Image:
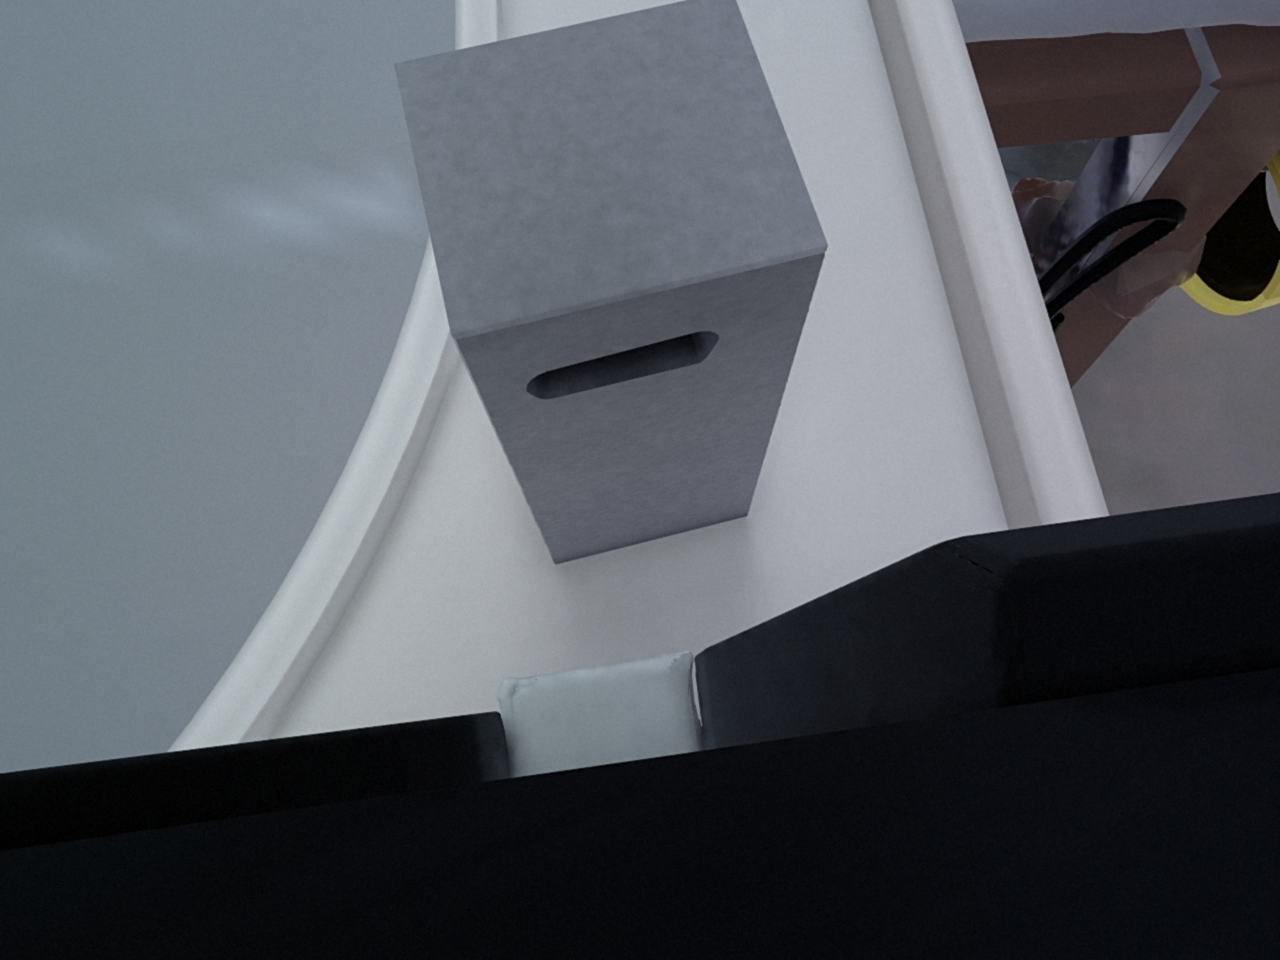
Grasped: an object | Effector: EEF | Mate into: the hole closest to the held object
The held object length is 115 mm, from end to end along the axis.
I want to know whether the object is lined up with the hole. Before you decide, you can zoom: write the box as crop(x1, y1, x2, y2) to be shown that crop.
crop(130, 200, 830, 900)
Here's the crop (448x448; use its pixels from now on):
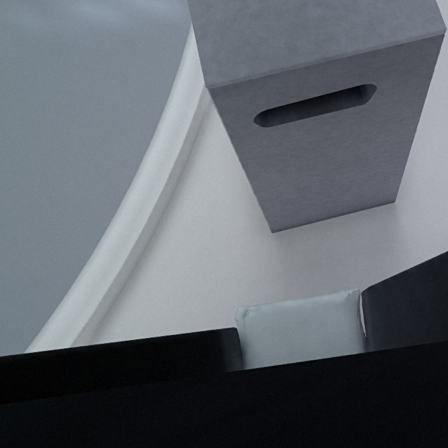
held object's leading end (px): (296, 296)
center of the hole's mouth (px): (315, 106)
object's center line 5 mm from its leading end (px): (300, 324)
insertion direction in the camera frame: [-0.25, -0.91, 0.32]
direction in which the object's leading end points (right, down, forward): [-0.13, -0.91, 0.40]
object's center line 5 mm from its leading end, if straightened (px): (303, 324)
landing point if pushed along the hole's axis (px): (256, 126)

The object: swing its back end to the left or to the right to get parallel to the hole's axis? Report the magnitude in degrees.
6 deg right

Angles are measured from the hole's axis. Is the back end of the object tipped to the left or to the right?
left

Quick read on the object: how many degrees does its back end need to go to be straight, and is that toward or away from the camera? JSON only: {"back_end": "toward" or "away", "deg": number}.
{"back_end": "away", "deg": 4}

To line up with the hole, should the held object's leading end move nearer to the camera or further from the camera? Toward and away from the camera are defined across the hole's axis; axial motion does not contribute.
nearer

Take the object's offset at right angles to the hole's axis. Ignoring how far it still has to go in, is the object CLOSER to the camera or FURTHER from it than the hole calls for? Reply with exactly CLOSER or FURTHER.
FURTHER
